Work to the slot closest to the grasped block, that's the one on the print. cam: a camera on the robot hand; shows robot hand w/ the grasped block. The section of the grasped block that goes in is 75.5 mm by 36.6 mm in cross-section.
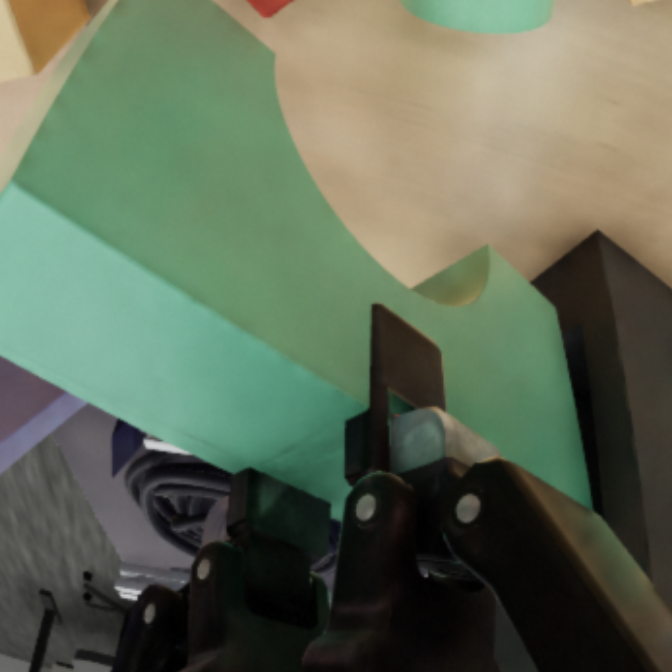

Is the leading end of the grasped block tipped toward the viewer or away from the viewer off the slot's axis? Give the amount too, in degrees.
away, 13°
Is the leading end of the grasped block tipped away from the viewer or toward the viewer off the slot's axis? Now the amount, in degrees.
away, 13°
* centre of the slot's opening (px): (545, 450)
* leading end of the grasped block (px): (522, 436)
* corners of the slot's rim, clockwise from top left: (500, 378), (581, 321), (606, 546), (502, 589)
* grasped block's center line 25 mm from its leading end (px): (471, 402)
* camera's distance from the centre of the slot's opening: 21.4 cm
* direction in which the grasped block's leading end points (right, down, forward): [0.66, 0.47, 0.59]
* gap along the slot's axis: 10.0 mm
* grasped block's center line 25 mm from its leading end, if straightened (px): (456, 401)
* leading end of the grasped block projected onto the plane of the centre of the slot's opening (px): (546, 449)
